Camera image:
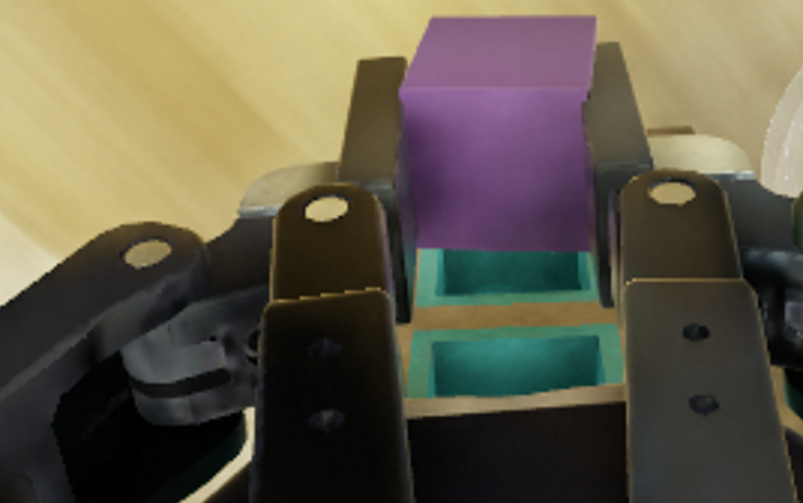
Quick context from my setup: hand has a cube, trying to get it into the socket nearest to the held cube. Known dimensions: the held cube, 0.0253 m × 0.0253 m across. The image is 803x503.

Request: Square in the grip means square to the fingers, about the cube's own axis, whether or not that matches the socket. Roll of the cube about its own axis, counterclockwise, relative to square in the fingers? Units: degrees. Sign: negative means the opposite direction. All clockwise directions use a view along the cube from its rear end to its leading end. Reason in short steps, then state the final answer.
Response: Across its leading end, its midline runs from [429, 203] to [596, 206]
Square in the fingers, that would run from [428, 210] to [595, 199]
So it's rolled about 9° clockwise
Answer: -9
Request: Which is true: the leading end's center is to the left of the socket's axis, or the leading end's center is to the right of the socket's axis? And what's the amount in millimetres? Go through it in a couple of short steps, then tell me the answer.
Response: Leading end at [512, 204], socket at [517, 389]
Gap along the axis ≈ 30.4 mm
Pushed straight in, it lands at [517, 372]
Its miss has a component of 1.4 px right
Scale that way ≈ 6.3 px/mm
Offset = 1.4 / 6.3 = 0.2 mm
Answer: right, 0.2 mm
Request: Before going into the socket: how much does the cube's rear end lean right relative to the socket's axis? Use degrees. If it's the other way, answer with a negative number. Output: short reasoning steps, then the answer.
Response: Leading end at [512, 204]
20 mm back along its center line: [505, 85]
If it were straight, that would be at [507, 81]
The difference has a component of 2.5 px left
At about 7.0 px/mm, that's 2.5 / 7.0 = 0.4 mm
Its rear end leans asin(0.4 / 20) = 1° that way, so its leading end points right
Answer: -1
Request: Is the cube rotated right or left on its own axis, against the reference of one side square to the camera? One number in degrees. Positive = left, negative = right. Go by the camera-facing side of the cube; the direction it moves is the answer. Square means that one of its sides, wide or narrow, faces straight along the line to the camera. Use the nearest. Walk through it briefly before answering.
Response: Across its leading end, its midline runs from [429, 203] to [596, 206]
Square to the camera, that would run from [428, 209] to [596, 200]
So it's rolled about 8° left
Answer: 8
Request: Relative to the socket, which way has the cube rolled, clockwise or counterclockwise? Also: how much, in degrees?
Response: clockwise, 8 degrees
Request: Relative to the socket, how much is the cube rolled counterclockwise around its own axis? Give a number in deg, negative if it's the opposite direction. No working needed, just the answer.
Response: -8
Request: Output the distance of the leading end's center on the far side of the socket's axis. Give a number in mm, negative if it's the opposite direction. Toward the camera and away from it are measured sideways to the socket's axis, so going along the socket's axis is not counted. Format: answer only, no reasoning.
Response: 4.5
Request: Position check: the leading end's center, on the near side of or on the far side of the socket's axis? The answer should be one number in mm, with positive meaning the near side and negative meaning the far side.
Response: -4.5
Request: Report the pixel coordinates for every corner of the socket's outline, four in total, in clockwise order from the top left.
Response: [431, 341], [598, 335], [615, 445], [423, 452]
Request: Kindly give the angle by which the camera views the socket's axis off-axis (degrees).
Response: 53 degrees
